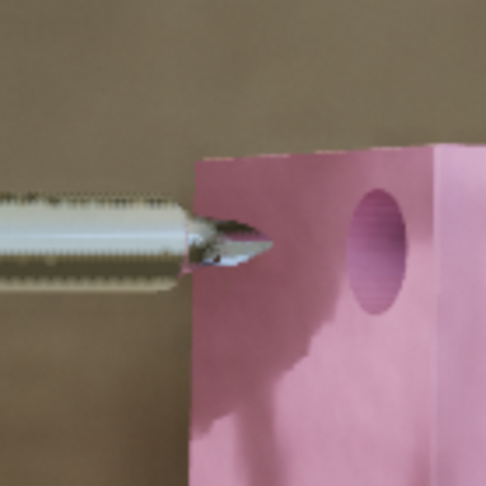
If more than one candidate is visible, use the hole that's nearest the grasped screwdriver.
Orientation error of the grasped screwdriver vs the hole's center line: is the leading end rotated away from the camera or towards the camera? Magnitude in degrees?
0.6 deg away
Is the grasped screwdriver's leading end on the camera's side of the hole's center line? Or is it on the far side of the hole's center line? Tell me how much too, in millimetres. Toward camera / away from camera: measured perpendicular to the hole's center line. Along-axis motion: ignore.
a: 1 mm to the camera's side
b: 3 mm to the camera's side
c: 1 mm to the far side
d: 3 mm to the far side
b
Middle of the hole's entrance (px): (376, 252)
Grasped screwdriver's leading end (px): (271, 241)
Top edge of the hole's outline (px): (378, 188)
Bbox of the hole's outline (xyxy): [346, 188, 407, 315]
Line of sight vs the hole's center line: 61.4 deg
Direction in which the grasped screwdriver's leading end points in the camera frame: [0.86, -0.03, 0.51]
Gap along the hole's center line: 13 mm
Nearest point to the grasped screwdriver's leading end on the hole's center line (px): (257, 248)
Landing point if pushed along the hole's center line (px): (391, 245)
